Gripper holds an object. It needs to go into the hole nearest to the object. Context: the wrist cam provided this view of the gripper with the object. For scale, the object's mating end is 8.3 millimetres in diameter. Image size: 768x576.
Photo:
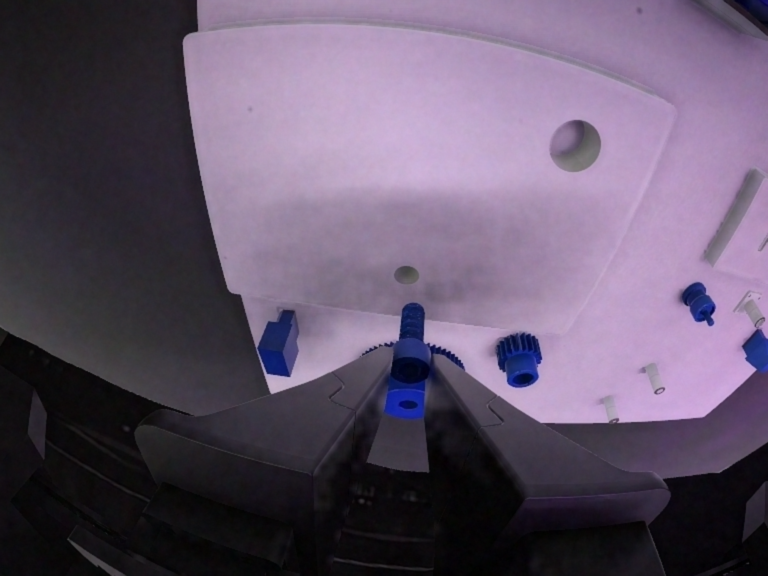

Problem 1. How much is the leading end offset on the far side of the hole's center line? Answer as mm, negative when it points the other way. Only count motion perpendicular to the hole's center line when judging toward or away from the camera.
+8.5
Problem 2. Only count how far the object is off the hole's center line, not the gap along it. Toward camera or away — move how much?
8.5 mm toward the camera.
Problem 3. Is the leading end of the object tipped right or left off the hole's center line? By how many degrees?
0°
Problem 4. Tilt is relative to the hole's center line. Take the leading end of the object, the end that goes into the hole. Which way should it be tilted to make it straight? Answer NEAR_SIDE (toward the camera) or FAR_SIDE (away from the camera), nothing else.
NEAR_SIDE
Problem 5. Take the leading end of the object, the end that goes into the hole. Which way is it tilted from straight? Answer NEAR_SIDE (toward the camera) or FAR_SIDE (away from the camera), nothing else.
FAR_SIDE
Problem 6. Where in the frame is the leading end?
[413, 311]
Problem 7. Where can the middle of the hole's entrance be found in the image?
[406, 275]
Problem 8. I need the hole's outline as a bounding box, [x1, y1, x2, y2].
[394, 266, 418, 284]
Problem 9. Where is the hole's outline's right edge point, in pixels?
[419, 276]
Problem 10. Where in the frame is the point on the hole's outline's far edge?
[406, 285]
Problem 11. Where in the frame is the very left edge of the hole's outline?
[394, 275]
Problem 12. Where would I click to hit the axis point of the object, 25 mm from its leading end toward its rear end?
[411, 362]
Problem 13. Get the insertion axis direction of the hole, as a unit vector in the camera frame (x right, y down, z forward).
[0.10, -0.68, 0.72]
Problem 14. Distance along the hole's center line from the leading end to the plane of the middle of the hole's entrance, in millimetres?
9.5 mm
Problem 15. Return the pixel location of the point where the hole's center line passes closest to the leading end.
[405, 294]
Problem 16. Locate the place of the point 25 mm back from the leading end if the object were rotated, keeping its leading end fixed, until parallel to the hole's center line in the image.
[410, 368]
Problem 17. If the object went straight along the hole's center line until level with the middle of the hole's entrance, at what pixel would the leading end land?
[414, 293]
